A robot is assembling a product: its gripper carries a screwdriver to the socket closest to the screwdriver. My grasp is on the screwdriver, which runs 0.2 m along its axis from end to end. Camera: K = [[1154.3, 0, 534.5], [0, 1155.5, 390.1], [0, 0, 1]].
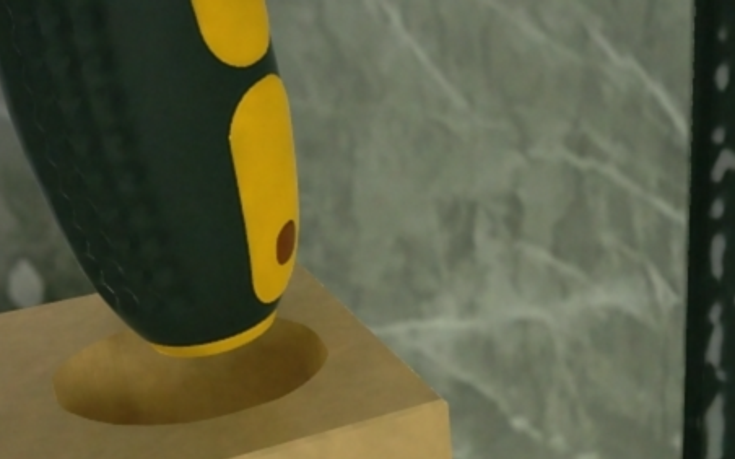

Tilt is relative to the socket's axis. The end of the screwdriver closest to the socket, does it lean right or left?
It leans right.
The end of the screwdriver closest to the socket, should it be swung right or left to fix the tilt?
It should be swung left.
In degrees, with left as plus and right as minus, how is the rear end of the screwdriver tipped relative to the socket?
+5°
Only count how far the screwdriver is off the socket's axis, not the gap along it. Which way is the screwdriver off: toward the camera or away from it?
Away from the camera, 2.2 mm.
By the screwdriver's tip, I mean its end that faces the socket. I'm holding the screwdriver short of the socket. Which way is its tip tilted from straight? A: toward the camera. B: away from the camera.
B
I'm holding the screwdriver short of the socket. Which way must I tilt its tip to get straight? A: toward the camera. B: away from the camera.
A
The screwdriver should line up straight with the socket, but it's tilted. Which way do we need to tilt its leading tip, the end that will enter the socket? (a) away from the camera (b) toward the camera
b
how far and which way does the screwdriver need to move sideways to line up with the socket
3.8 mm left
